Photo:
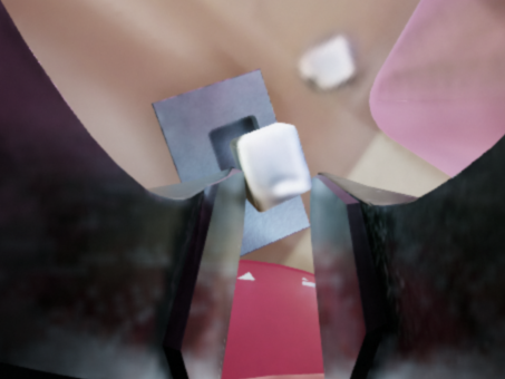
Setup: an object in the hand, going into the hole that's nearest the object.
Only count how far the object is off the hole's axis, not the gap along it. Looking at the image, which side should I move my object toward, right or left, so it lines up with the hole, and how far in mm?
Left, 3 mm

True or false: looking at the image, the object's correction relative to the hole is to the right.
False

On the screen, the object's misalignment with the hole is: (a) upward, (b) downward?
(b) downward

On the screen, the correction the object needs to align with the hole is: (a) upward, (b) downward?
(a) upward
